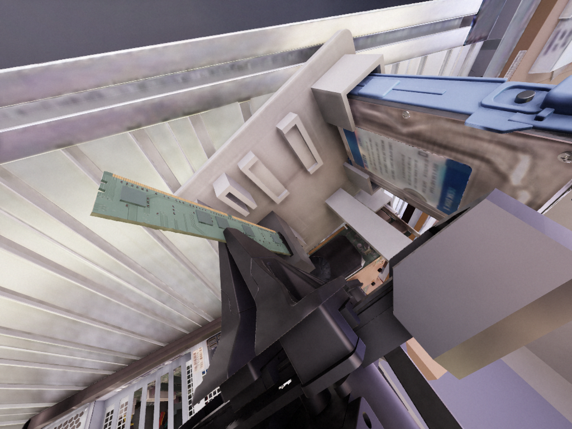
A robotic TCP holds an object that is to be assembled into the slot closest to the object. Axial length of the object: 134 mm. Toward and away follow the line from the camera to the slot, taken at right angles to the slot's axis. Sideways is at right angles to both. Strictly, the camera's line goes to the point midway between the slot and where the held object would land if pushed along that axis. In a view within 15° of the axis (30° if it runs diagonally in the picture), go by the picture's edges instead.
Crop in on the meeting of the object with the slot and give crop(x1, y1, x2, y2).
crop(150, 140, 300, 290)
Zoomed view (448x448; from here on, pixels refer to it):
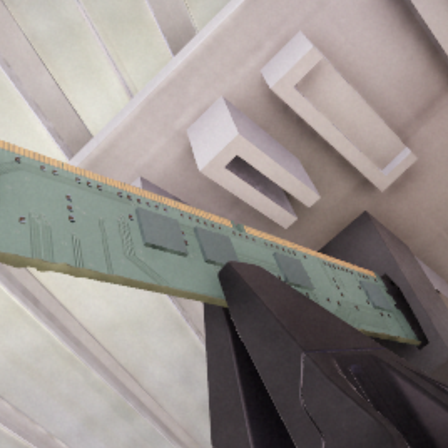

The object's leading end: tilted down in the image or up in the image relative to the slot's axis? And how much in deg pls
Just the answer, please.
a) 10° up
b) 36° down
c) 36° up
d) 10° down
a

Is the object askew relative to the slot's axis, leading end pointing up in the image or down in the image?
Up
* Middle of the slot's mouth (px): (401, 309)
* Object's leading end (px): (397, 307)
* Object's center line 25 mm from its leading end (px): (349, 293)
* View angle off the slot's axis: 38°
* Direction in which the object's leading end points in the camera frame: [0.57, 0.29, 0.77]
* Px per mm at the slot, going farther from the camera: 2.3
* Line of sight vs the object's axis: 37°
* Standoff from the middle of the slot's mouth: 2.2 mm
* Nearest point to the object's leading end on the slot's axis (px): (398, 307)
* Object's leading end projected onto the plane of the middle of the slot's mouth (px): (401, 309)
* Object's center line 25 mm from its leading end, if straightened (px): (354, 278)
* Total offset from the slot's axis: 0.2 mm
